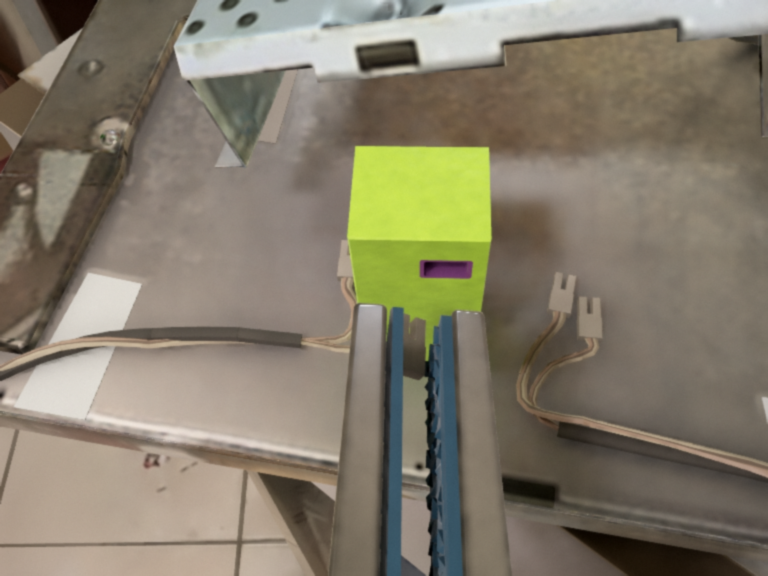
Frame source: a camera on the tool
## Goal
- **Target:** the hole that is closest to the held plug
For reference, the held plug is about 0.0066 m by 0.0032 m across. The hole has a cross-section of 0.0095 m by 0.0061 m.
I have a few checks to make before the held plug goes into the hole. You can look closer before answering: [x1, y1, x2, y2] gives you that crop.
[320, 240, 490, 410]
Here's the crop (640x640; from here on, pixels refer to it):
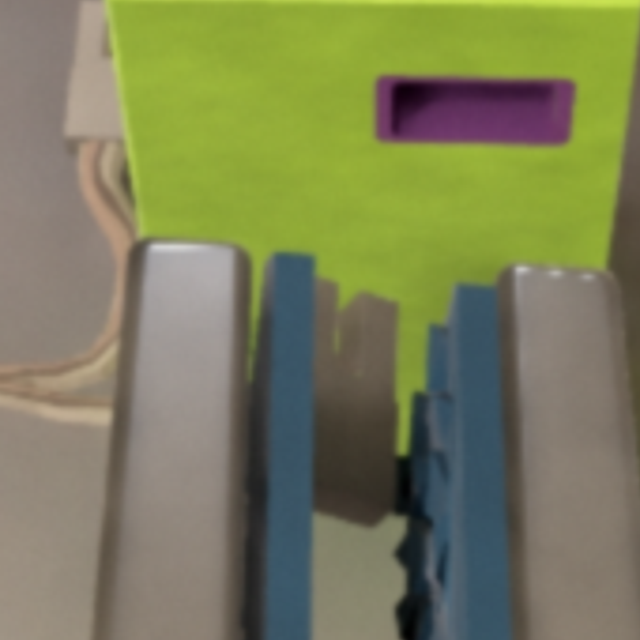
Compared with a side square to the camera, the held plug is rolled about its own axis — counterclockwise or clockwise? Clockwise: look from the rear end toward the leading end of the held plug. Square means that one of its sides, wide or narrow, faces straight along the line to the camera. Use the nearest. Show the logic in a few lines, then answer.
Across its leading end, its midline runs from (289, 281) to (387, 313)
Square to the camera, that would run from (283, 295) to (393, 300)
So it's rolled about 27° clockwise
=> clockwise
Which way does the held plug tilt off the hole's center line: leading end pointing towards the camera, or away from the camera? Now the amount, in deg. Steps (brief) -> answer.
If it were straight, the held plug would be seen about 62° from end-on
It's seen about 57° from end-on
Its rear end leans 62 - 57 = 5° towards the camera, so its leading end points away from the camera
=> 5 degrees away
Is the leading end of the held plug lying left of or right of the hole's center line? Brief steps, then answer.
Leading end at (338, 297), hole at (473, 111)
Gap along the axis ≈ 12.5 mm
Pushed straight in, it lands at (345, 109)
Its miss has a component of 127.8 px left
Scale that way ≈ 17.15 px/mm
Offset = 127.8 / 17.15 = 7.5 mm
=> left
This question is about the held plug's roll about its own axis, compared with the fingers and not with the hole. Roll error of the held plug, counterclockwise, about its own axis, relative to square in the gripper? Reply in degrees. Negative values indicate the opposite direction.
-21
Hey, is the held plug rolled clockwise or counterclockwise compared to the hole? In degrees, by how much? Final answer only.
29 degrees clockwise
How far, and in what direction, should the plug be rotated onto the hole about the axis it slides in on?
29 degrees counterclockwise
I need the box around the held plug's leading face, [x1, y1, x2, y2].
[276, 268, 400, 325]
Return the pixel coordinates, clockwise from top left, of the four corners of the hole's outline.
(391, 81), (558, 84), (553, 140), (391, 137)
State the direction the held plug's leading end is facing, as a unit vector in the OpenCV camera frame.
[0.06, -0.82, 0.58]
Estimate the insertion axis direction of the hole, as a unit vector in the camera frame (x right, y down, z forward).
[0.05, -0.86, 0.51]
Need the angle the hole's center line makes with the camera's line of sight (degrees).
58
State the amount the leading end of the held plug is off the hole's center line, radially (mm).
7.5
